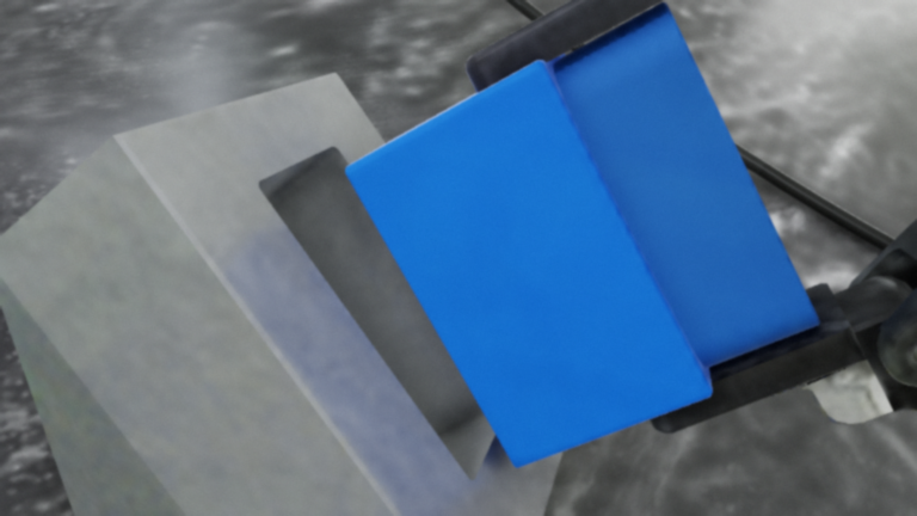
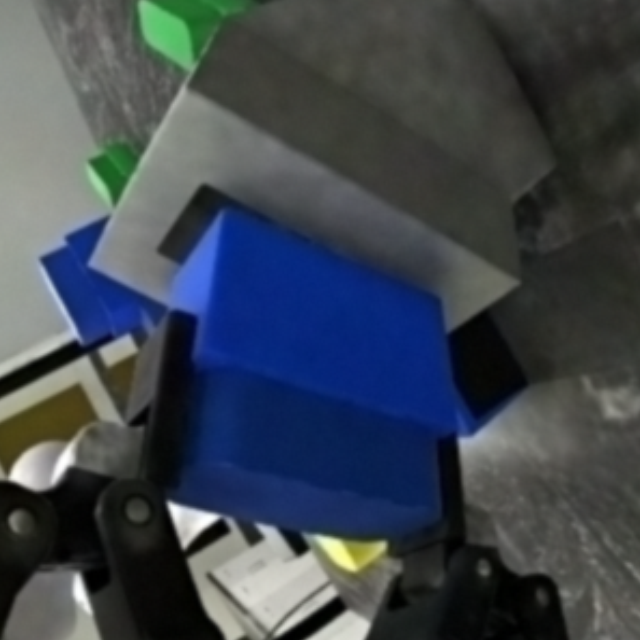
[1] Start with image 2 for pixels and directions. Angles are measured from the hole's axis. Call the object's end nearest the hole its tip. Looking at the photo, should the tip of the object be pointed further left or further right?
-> It should be pointed further right.
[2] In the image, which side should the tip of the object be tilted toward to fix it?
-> Right
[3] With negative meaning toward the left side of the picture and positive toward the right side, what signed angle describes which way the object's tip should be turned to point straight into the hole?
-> +7°
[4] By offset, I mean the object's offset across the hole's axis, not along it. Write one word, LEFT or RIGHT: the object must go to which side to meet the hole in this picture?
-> LEFT
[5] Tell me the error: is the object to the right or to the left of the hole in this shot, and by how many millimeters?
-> To the right, 7.5 millimeters
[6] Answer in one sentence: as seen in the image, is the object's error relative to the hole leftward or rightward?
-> Its error is rightward.
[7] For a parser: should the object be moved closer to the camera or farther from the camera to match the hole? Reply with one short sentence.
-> It should be moved farther from the camera.
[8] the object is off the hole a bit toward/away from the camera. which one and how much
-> toward, 4.1 mm
